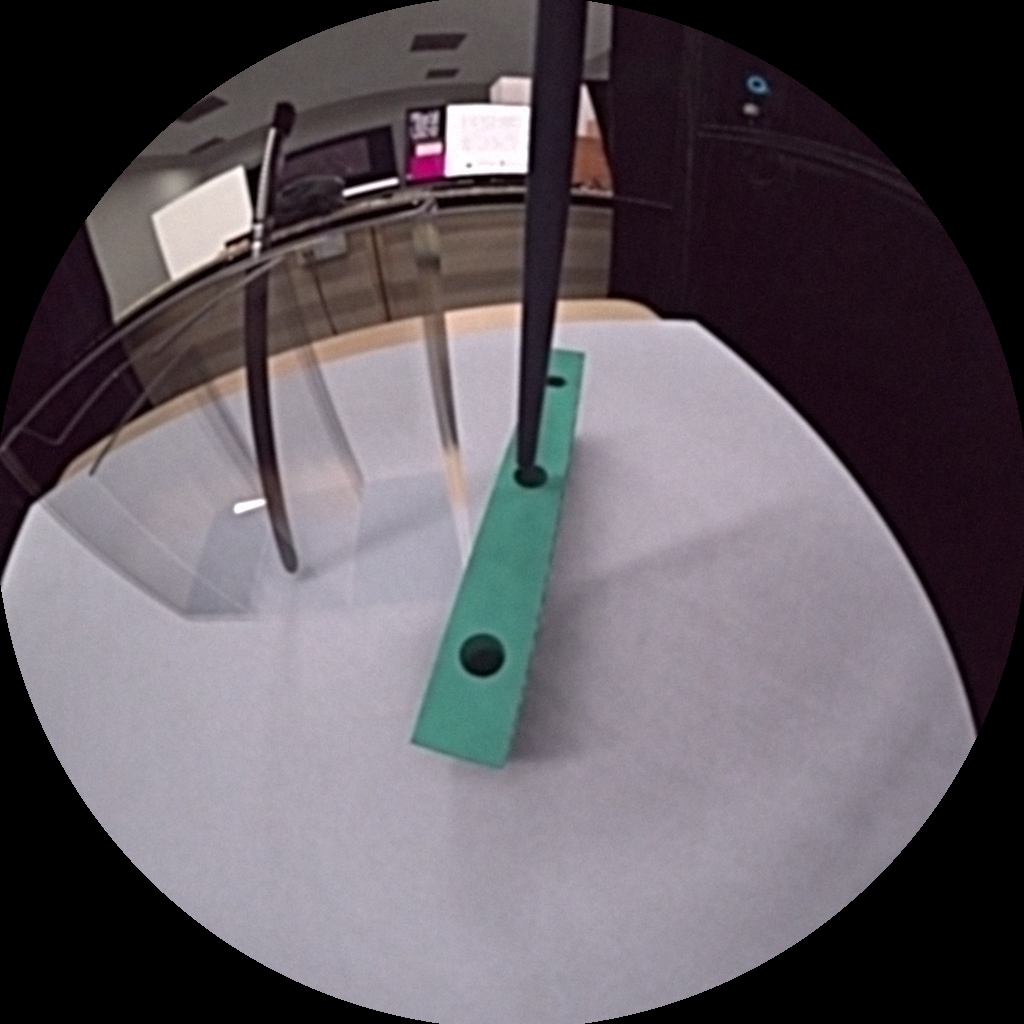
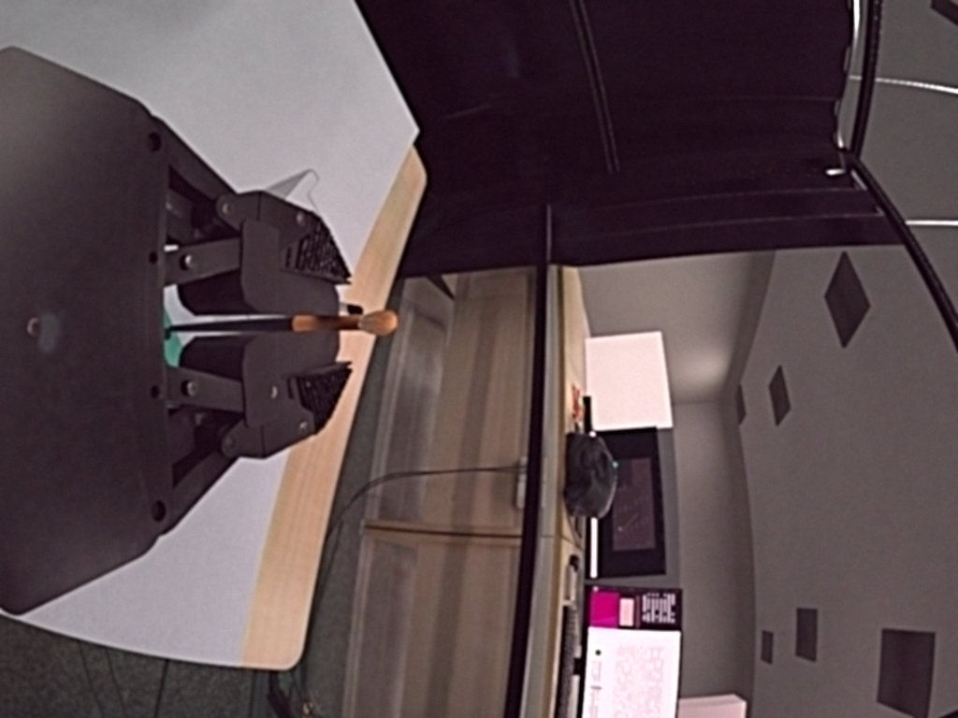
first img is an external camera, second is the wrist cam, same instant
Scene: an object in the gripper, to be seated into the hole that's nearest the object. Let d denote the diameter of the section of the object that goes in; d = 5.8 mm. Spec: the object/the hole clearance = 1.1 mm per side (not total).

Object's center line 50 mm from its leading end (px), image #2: (217, 326)
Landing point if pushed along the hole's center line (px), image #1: (524, 482)
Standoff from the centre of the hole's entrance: 5.0 mm
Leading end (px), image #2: (169, 328)
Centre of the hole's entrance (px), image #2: (166, 334)

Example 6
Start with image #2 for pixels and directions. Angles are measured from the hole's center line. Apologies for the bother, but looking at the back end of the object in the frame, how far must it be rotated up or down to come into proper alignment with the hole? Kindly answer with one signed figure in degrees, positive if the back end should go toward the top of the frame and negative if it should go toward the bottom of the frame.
+6°
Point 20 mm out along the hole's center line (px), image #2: (182, 329)
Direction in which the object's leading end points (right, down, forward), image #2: [-0.95, -0.02, 0.30]
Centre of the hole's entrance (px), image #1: (530, 475)
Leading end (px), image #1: (525, 467)
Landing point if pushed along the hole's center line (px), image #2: (165, 329)
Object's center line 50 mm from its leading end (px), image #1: (546, 217)
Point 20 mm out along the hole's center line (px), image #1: (533, 405)
